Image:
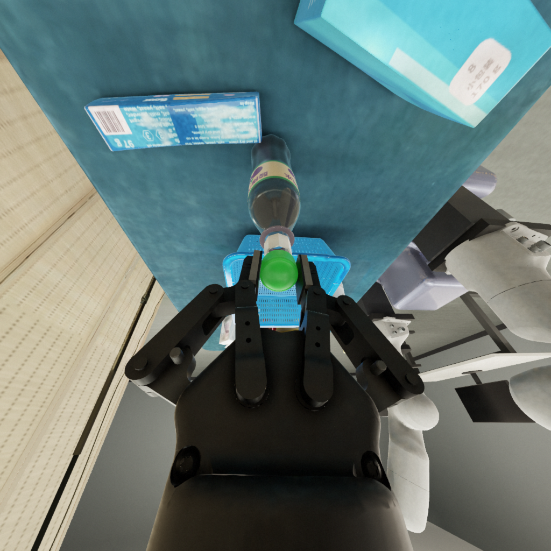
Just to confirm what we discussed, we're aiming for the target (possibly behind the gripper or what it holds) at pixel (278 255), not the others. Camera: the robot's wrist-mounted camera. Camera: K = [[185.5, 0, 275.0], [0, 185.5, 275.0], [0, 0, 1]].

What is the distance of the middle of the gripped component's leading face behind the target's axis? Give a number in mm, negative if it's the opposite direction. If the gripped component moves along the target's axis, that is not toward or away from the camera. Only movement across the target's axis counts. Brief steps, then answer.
Leading end at [278, 266], target at [278, 255]
Gap along the axis ≈ 11.5 mm
Pushed straight on, it lands at [277, 256]
Its miss has a component of 1.3 px away from the viewer
Scale that way ≈ 0.76 px/mm
Offset = 1.3 / 0.76 = 1.7 mm
=> 1.7

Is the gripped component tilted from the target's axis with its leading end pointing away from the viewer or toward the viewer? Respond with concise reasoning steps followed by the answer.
Leading end at [278, 266]
10 mm back along its center line: [278, 271]
If it were straight, that would be at [279, 275]
The difference has a component of 3.2 px toward the viewer
At about 0.74 px/mm, that's 3.2 / 0.74 = 4.3 mm
Its rear end leans asin(4.3 / 10) = 25° that way, so its leading end points away from the viewer
=> away
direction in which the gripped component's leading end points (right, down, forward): [-0.01, -0.45, 0.90]
